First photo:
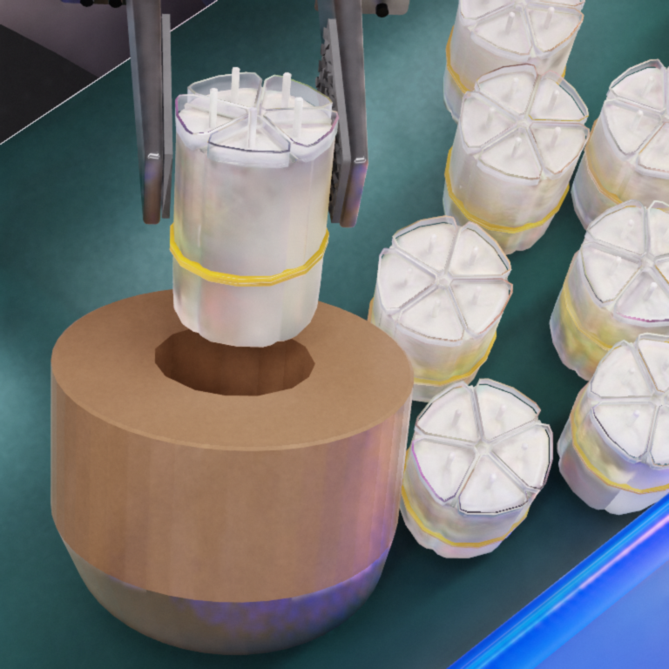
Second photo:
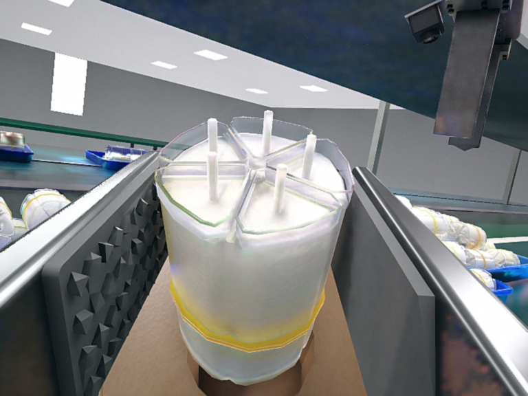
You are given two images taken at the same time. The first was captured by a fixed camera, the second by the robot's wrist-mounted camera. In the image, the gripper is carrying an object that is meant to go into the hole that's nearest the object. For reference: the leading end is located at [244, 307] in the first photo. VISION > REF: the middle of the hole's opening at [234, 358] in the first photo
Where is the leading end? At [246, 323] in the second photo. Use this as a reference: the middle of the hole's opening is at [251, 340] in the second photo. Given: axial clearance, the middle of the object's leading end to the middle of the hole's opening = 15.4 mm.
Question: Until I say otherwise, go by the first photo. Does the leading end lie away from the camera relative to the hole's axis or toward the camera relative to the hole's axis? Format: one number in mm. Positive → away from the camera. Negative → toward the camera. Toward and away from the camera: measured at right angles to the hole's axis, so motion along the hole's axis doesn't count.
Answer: -0.1
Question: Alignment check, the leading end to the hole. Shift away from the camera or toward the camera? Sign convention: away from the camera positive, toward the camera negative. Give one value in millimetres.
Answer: 0.1
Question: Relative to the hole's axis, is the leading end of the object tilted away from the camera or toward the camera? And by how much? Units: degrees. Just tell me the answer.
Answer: Away, 11 degrees
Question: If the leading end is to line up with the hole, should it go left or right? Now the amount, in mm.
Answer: Left, 1.7 mm
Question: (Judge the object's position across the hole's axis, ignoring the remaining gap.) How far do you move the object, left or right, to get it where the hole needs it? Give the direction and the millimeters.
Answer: 1.7 mm left
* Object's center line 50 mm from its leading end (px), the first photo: [254, 143]
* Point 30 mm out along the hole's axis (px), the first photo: [240, 256]
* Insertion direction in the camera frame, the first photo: [-0.08, 0.90, 0.43]
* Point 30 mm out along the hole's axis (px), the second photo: [252, 304]
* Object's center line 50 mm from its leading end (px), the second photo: [253, 197]
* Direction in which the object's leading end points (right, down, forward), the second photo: [-0.07, 0.77, 0.64]
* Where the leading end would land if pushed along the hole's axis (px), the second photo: [246, 339]
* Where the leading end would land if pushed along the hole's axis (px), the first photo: [241, 359]
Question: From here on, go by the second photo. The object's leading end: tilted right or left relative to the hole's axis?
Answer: Left
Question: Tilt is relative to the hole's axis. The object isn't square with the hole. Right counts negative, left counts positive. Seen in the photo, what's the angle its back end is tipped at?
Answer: -2°
